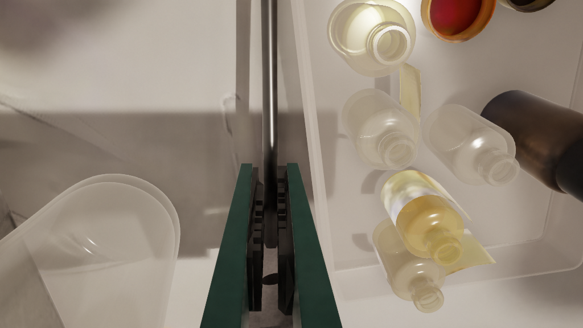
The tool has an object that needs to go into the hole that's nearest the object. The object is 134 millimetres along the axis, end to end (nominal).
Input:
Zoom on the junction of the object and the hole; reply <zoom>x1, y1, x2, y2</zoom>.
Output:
<zoom>210, 150, 360, 300</zoom>
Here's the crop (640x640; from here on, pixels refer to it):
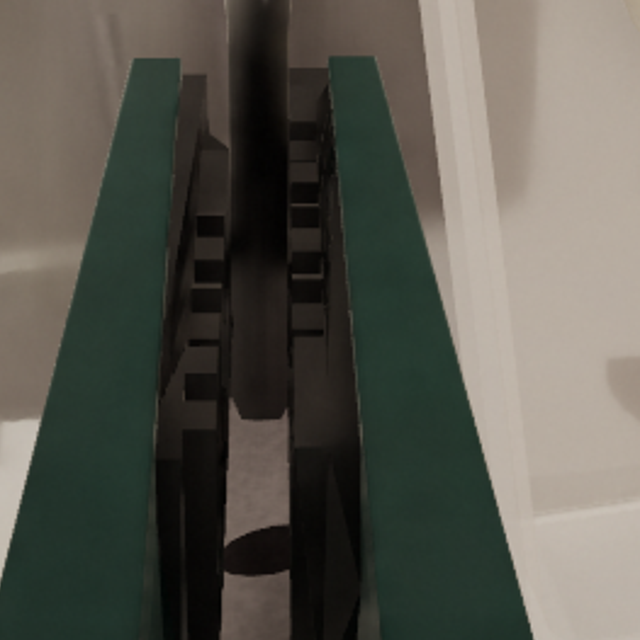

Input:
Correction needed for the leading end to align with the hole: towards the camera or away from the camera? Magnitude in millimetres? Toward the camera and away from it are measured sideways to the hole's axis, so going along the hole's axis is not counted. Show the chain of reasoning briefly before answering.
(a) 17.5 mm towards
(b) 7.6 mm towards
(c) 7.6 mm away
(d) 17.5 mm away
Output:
Leading end at (261, 418), hole at (273, 549)
Gap along the axis ≈ 9.0 mm
Pushed straight in, it lands at (275, 492)
Its miss has a component of 55.2 px away from the camera
Scale that way ≈ 7.29 px/mm
Offset = 55.2 / 7.29 = 7.6 mm
Answer: b

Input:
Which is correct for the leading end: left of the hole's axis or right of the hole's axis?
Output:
Right

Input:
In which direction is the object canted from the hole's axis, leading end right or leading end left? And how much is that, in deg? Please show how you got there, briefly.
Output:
Leading end at (261, 418)
30 mm back along its center line: (259, 115)
If it were straight, that would be at (209, 139)
The difference has a component of 54.4 px right
At about 11.61 px/mm, that's 54.4 / 11.61 = 4.7 mm
Its tail end leans asin(4.7 / 30) = 9° that way, so its leading end points left
Answer: 9° left

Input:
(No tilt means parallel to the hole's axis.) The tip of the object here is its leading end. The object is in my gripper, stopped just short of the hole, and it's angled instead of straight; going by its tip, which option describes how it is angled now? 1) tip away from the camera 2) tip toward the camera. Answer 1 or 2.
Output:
2

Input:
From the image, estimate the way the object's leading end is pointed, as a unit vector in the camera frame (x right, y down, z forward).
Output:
[-0.01, 0.96, 0.29]

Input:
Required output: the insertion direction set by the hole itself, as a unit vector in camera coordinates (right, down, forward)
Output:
[0.12, 0.89, 0.44]

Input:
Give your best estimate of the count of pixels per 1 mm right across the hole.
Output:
11.0
